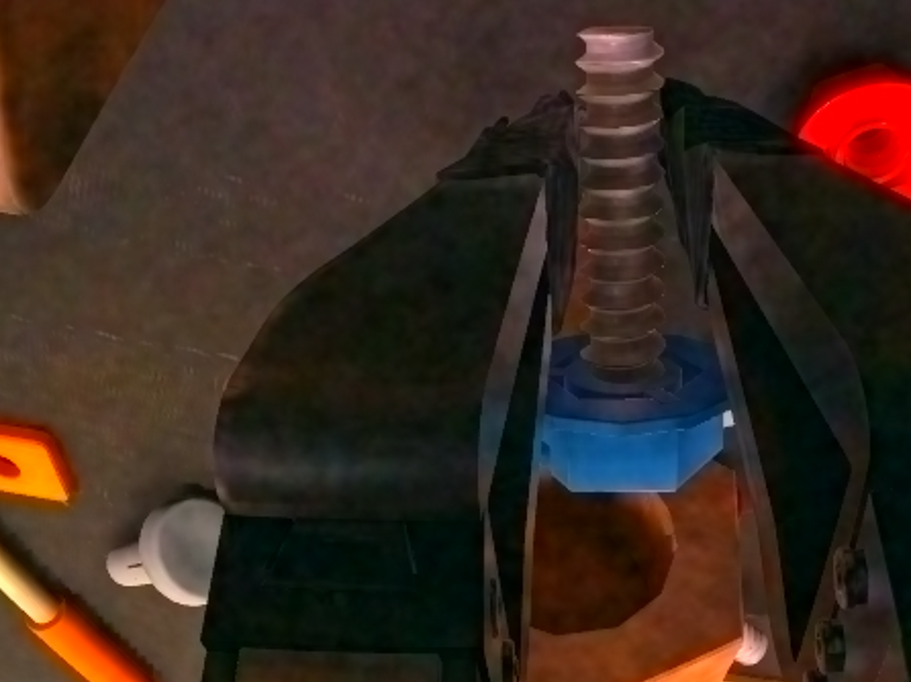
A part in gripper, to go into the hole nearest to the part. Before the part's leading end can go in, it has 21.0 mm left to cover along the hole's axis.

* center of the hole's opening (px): [562, 535]
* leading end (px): [623, 454]
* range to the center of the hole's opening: 17.3 cm
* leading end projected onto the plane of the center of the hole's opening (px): [603, 531]
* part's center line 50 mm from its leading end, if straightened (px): [688, 188]
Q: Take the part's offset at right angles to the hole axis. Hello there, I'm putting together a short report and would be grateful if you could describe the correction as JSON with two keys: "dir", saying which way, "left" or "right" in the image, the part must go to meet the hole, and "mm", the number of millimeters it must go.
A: {"dir": "left", "mm": 6.0}
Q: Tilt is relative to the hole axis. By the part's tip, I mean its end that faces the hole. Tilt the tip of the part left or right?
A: Left
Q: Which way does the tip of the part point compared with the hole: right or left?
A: Right
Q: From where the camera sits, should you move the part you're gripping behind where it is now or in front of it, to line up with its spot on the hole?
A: In front
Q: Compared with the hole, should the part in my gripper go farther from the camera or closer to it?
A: It should go closer to the camera.
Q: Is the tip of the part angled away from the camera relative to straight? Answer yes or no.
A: no
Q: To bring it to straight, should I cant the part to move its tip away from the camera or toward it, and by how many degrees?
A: Tip away from the camera, 26°
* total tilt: 29°
